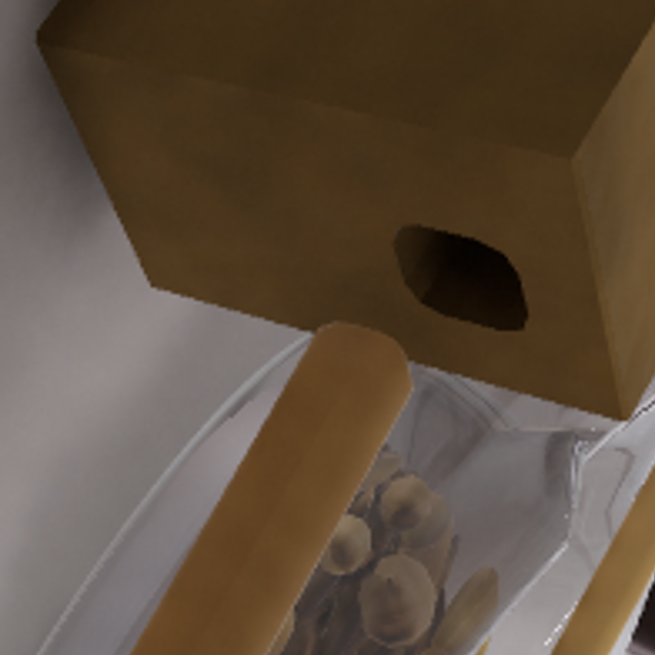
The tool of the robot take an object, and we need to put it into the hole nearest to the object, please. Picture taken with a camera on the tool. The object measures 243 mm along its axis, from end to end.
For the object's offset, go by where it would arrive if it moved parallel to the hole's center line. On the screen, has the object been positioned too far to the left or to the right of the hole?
It has been positioned too far to the left.
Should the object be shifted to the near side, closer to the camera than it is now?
No
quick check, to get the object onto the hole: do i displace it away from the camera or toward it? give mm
away from the camera, 1.9 mm
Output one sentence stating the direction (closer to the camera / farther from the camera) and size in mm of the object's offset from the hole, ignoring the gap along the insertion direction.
The object is 1.9 mm closer to the camera.
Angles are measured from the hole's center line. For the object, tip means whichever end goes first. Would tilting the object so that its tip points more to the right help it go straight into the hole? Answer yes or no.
yes
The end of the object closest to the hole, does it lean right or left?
It leans left.
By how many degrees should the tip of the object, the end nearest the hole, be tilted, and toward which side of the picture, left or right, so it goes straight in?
2° to the right
